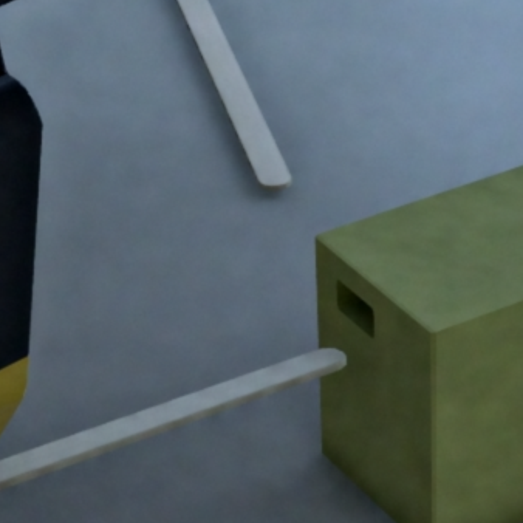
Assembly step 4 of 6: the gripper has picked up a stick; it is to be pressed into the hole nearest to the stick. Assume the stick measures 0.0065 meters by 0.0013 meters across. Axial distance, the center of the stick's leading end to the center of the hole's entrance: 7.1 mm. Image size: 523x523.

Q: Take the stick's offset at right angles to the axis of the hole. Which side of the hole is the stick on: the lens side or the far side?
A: the lens side
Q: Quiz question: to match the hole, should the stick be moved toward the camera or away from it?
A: Away from it
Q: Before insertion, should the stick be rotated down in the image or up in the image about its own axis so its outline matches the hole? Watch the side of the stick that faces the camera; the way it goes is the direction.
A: Down
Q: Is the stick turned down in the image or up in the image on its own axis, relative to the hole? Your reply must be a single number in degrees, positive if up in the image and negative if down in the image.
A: +9
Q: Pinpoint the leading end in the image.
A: (342, 354)
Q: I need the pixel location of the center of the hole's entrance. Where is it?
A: (355, 308)
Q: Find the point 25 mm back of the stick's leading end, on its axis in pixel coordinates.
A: (195, 406)
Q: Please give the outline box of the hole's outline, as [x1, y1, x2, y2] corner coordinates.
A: [336, 277, 374, 340]
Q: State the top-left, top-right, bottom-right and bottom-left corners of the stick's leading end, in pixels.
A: (332, 344), (351, 356), (352, 364), (333, 352)
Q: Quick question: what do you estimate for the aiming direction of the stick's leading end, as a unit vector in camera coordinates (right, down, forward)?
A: [0.87, -0.28, 0.41]
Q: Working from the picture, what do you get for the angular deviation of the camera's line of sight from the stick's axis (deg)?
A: 65
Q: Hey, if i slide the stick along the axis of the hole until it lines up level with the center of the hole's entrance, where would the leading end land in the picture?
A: (382, 340)
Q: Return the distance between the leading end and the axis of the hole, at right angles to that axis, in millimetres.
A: 7.9
